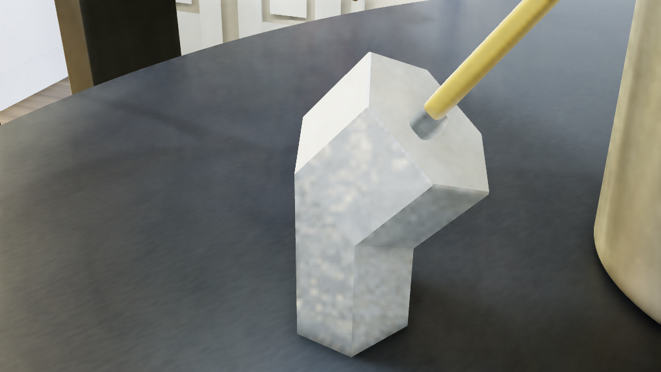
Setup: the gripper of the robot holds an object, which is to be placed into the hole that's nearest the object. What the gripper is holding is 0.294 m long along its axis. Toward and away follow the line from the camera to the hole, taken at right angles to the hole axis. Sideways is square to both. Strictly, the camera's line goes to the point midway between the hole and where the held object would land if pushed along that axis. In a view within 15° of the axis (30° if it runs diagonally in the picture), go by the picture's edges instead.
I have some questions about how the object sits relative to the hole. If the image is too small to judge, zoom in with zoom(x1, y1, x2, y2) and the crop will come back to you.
zoom(350, 0, 590, 240)
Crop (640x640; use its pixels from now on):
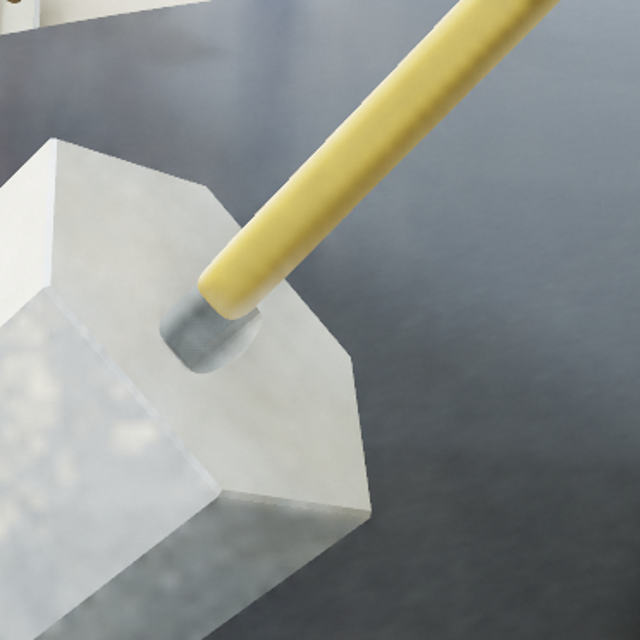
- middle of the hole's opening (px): (213, 324)
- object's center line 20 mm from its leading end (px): (372, 151)
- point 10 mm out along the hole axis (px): (285, 263)
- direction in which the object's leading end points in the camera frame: [-0.58, 0.57, 0.58]
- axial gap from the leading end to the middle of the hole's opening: 4.2 mm
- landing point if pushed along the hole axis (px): (200, 313)
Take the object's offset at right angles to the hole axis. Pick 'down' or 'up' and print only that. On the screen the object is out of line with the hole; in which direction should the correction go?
down
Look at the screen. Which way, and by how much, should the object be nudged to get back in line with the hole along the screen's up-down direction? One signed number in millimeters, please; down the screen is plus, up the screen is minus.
+1.6 mm
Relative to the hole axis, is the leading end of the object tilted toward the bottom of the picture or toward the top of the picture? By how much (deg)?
3.0° down
